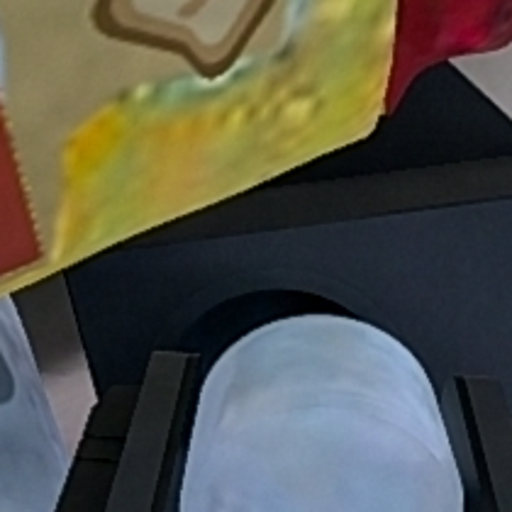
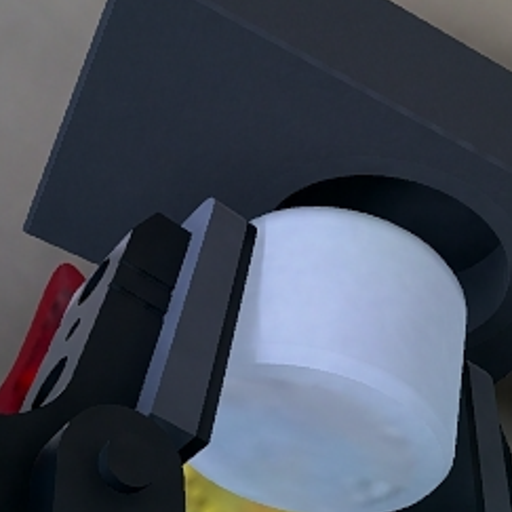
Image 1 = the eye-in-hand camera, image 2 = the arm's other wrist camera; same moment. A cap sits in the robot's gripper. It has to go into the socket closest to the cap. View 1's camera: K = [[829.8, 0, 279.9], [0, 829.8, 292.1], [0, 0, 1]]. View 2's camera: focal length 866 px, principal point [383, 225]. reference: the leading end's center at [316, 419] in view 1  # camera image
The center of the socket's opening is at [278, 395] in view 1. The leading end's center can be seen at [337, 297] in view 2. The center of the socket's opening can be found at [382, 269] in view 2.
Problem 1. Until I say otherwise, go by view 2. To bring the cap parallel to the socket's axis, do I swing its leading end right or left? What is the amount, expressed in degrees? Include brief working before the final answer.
Leading end at [337, 297]
20 mm back along its center line: [309, 415]
If it were straight, that would be at [309, 415]
The difference has a component of 0.4 px right
At about 7.8 px/mm, that's 0.4 / 7.8 = 0.1 mm
Its tail end leans asin(0.1 / 20) = 0° that way
=> 0°
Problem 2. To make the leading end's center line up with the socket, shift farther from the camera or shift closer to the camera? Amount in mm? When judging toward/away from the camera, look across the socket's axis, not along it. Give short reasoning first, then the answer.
View 2: leading end at [337, 297], socket at [382, 269]
View 1: leading end at [316, 419], socket at [278, 395]
Let g be the gap along the axis, d the offset away from view 2's camera, and s the offset to the right in view 2
s ≈ -5.6 mm
In view 2 it looks 5.2 mm out along the axis: 0.75 g + 0.66 d + 0.02 s = 5.2
In view 1 it looks 3.7 mm out along the axis: 0.51 g - 0.75 d + 0.42 s = 3.7
Solving: g = 8.9 mm, d = -2.0 mm
=> farther, 2.0 mm
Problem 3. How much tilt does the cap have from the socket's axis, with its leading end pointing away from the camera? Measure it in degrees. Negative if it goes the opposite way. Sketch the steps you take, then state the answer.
Leading end at [337, 297]
20 mm back along its center line: [309, 415]
If it were straight, that would be at [309, 415]
The difference has a component of 0.3 px closer to the camera
At about 4.13 px/mm, that's 0.3 / 4.13 = 0.1 mm
Its tail end leans asin(0.1 / 20) = 0° that way
=> 0
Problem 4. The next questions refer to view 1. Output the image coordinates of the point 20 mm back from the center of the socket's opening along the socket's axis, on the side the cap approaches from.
[277, 465]
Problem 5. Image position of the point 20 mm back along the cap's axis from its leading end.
[320, 499]
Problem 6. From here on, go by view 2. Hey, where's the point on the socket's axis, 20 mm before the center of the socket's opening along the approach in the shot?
[361, 377]
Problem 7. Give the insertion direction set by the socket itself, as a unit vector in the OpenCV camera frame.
[0.14, -0.70, 0.70]
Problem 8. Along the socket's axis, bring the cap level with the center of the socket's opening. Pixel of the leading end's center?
[348, 252]
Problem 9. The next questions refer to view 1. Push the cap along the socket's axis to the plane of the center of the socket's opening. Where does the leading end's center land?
[314, 390]
